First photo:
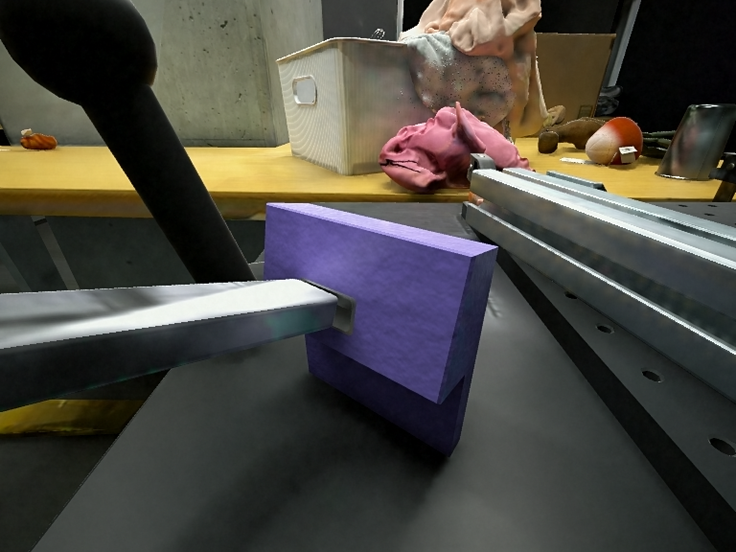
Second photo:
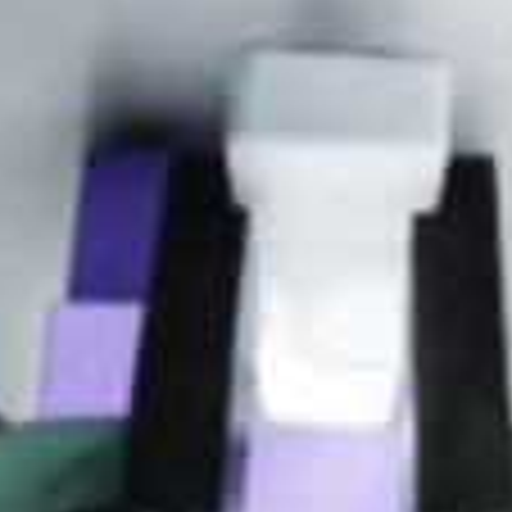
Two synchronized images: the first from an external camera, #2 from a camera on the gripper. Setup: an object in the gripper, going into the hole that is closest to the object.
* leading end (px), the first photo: (315, 301)
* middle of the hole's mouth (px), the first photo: (324, 305)
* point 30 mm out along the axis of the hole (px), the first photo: (211, 345)
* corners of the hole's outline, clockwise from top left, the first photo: (302, 279), (353, 300), (348, 333), (299, 309)
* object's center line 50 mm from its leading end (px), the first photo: (48, 338)
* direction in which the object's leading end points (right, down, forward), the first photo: [0.53, -0.03, 0.85]
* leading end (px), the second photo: (330, 390)
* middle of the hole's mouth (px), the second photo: (311, 388)
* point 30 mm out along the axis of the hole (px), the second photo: (320, 304)
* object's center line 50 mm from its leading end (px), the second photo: (335, 312)
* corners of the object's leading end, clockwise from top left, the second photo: (270, 358), (391, 361), (389, 423), (267, 420)
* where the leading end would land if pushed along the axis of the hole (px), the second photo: (329, 392)
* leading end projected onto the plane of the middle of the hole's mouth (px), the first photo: (318, 300)

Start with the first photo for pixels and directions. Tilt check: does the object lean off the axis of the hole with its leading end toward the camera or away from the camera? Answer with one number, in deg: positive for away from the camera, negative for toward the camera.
6

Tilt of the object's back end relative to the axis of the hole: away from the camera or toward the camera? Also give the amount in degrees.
toward, 6°

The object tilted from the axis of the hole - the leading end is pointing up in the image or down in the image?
down

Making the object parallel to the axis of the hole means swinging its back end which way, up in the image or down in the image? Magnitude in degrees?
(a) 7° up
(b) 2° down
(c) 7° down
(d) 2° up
c

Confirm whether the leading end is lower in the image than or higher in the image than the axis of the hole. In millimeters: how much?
higher, 1.7 mm

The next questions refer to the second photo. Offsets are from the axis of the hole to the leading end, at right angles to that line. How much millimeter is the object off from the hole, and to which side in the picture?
2.4 mm to the right

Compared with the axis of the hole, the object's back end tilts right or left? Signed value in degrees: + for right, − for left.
-1

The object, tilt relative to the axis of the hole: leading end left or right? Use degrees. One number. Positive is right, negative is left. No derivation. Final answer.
1

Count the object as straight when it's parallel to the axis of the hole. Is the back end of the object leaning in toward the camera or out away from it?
toward

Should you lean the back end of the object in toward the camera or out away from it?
away
